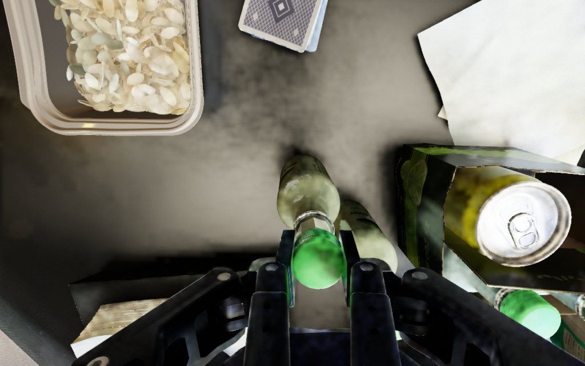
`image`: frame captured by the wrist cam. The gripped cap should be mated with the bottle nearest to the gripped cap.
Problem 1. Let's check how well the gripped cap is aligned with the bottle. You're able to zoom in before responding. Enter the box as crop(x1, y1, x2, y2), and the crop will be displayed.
crop(270, 180, 370, 280)
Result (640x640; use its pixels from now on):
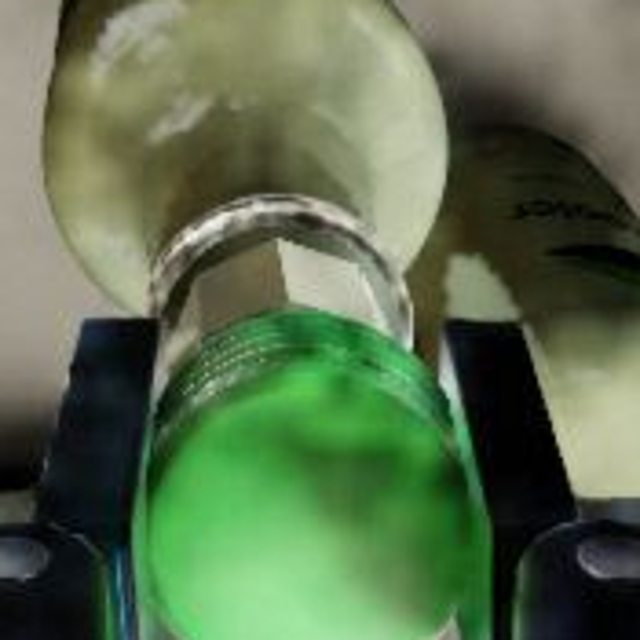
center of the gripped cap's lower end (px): (303, 458)
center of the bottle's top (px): (293, 412)
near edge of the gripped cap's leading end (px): (277, 308)
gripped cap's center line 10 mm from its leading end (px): (304, 504)
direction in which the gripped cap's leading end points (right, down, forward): [0.07, -0.14, 0.99]
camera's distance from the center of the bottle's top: 17.1 cm
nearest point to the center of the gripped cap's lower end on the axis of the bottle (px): (301, 451)
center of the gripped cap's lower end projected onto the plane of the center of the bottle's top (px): (296, 418)
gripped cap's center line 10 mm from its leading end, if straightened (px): (315, 520)

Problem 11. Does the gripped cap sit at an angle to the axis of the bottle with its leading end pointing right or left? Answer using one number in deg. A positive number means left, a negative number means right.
-3

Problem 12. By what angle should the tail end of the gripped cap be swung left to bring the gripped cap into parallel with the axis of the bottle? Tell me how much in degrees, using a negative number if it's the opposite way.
-3

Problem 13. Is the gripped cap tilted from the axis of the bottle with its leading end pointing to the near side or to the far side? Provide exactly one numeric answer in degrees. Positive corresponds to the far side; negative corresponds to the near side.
8

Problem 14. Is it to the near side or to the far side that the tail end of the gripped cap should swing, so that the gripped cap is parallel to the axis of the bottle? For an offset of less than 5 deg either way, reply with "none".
far side

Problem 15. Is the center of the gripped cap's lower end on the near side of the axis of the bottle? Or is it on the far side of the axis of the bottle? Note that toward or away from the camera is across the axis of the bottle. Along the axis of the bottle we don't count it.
far side

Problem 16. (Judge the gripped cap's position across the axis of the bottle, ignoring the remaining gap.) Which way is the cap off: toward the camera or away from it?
Away from the camera, 1 mm.
